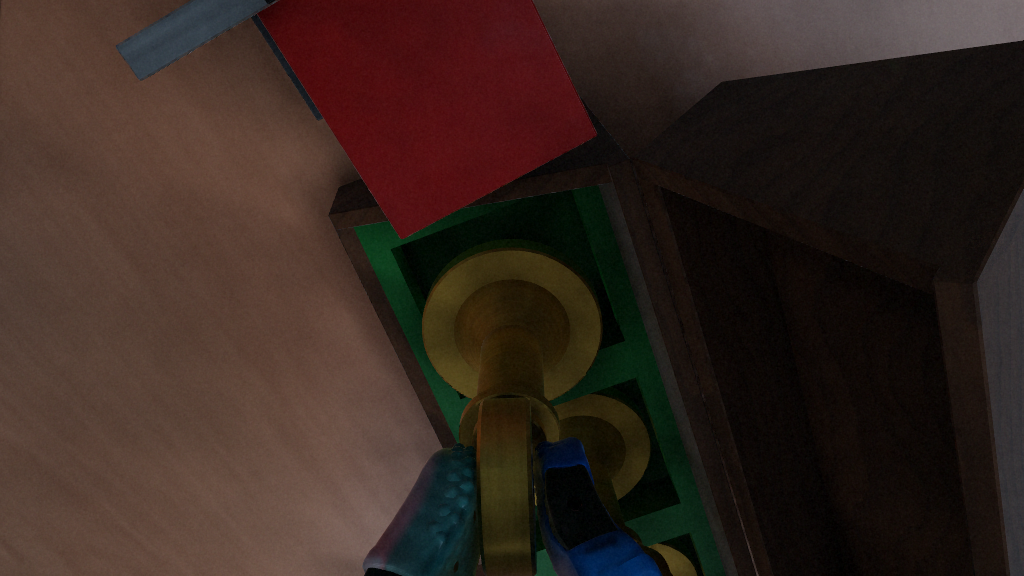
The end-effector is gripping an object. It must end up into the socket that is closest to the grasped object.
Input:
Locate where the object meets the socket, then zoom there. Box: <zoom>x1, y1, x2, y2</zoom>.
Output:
<zoom>200, 46, 730, 576</zoom>
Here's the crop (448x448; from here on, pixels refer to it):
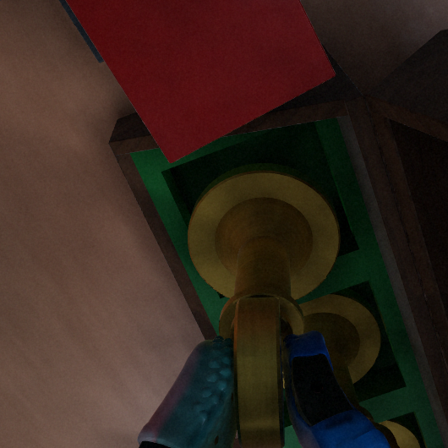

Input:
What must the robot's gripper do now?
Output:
Swing the object's back end 5° right, pivoting on its leading end. Shift the object 2.5 mm towards the camera. Then guide it straight in.

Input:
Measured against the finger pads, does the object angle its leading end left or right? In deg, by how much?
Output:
0°

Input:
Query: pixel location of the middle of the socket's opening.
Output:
x=264, y=212

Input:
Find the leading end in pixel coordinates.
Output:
x=264, y=231

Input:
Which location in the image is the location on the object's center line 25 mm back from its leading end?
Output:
x=262, y=279

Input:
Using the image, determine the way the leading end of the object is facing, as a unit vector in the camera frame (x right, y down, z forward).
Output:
[0.01, -0.41, 0.91]

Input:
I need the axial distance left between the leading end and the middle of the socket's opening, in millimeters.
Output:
6.9

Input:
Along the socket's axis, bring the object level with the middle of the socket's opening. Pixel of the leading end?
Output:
x=262, y=220
